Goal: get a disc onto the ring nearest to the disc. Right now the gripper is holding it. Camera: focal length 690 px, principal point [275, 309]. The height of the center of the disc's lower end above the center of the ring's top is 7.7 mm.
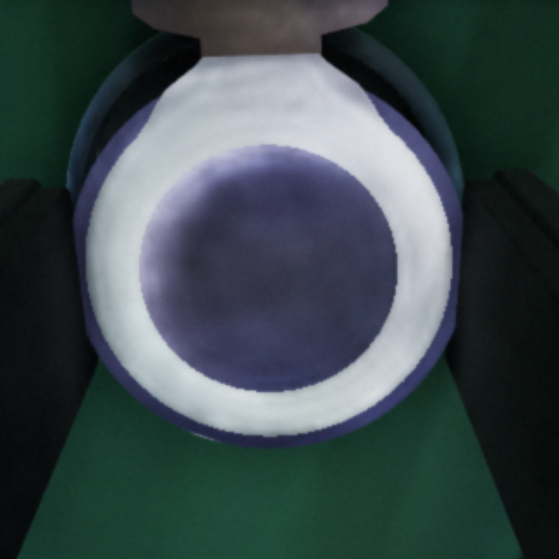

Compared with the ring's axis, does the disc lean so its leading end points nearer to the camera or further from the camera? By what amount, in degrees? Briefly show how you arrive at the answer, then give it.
If it were straight, the disc would be seen about 17° from end-on
It's seen about 12° from end-on
Its rear end leans 17 - 12 = 5° nearer to the camera, so its leading end points further from the camera
=> Further, 5°
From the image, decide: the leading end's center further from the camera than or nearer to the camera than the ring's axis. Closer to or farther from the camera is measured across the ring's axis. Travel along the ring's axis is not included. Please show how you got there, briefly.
Leading end at [266, 209], ring at [261, 226]
Gap along the axis ≈ 7.7 mm
Pushed straight on, it lands at [271, 191]
Its miss has a component of 36.4 px nearer to the camera
Scale that way ≈ 7.95 px/mm
Offset = 36.4 / 7.95 = 4.6 mm
=> Nearer
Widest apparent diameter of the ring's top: 405 px
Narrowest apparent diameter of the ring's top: 386 px
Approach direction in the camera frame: [0.06, -0.42, 0.91]
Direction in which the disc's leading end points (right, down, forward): [0.01, -0.35, 0.94]
